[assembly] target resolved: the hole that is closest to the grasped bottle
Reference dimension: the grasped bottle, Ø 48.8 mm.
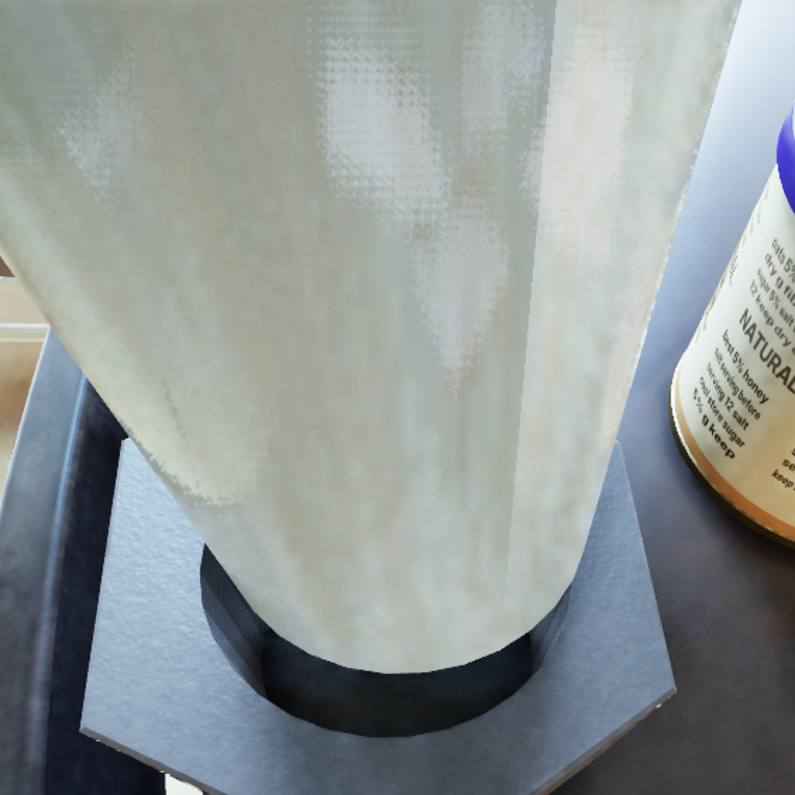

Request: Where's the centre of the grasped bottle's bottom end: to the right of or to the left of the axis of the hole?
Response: Right
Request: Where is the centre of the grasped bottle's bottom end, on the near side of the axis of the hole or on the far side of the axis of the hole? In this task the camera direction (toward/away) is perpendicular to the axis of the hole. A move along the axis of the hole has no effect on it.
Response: Far side
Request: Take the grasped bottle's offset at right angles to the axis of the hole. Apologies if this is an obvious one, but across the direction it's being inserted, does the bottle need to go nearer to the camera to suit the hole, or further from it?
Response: nearer
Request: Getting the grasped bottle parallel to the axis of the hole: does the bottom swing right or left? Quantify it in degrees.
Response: 5° left
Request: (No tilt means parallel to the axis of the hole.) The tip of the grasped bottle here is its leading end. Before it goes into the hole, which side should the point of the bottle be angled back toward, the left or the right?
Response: It should be angled back toward the left.
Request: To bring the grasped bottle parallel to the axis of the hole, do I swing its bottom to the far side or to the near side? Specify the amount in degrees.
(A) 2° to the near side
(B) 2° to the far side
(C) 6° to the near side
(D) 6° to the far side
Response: B
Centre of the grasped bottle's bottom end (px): (409, 509)
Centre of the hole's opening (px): (393, 561)
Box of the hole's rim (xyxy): [200, 420, 571, 737]
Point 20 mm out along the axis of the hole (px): (384, 461)
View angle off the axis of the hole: 32°
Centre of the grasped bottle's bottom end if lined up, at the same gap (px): (392, 545)
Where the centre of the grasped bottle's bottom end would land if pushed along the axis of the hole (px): (409, 526)
